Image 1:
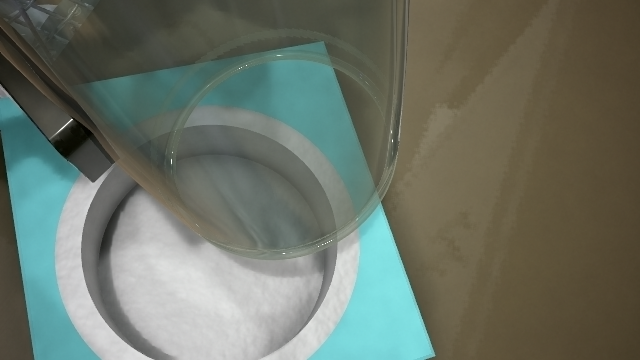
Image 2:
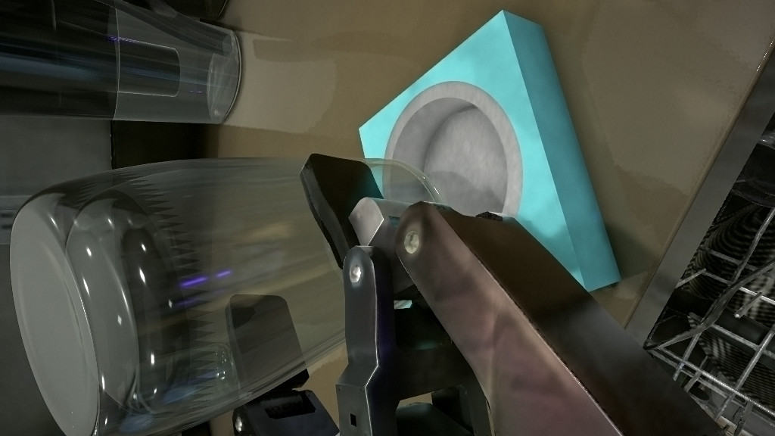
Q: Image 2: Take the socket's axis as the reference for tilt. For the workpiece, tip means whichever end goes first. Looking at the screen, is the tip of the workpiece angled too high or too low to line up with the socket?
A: Too high

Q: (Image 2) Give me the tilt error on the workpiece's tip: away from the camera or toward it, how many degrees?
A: Away from the camera, 16°

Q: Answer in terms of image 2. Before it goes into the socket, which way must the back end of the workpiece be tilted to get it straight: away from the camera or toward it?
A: The back end must be tilted 16° away from the camera.

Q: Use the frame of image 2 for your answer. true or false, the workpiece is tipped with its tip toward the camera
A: false

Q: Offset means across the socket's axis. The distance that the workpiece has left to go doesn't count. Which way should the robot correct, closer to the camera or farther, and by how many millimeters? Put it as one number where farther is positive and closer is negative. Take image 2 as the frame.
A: -17.9 mm

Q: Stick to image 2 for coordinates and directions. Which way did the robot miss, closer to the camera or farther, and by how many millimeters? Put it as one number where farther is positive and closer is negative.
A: +17.9 mm

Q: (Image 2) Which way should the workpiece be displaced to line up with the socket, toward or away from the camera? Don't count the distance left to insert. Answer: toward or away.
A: toward

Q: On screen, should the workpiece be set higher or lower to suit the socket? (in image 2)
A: higher

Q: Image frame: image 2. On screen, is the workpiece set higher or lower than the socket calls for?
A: lower

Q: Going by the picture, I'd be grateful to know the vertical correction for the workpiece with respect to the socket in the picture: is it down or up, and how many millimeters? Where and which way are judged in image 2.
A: Up, 21.0 mm
